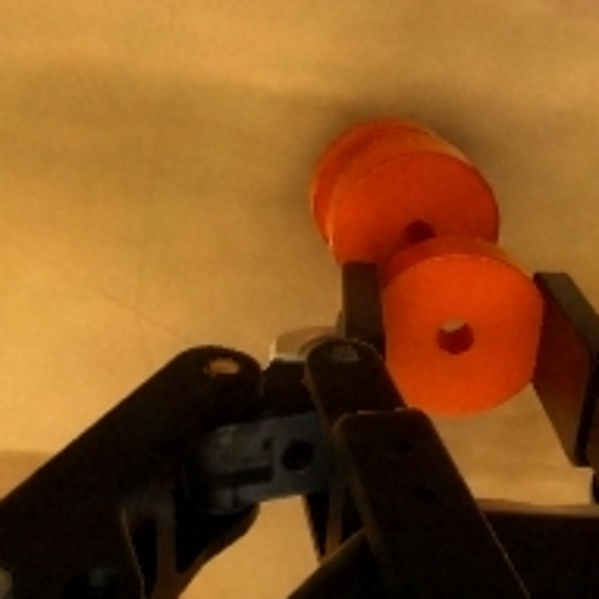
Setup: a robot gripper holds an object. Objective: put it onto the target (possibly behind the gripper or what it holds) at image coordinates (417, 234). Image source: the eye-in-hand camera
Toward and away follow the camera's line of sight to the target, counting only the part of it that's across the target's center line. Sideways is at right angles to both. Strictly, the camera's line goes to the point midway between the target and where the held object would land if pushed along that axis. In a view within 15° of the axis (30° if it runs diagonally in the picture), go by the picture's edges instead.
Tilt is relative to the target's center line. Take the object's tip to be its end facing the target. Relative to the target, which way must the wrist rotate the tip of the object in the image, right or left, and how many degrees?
Left, 6 degrees
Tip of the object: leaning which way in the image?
Right
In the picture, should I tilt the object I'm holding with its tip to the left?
Yes
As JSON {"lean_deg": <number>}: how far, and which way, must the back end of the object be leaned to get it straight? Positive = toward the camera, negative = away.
{"lean_deg": -6}
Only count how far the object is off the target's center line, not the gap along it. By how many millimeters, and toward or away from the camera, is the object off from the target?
14.9 mm away from the camera.
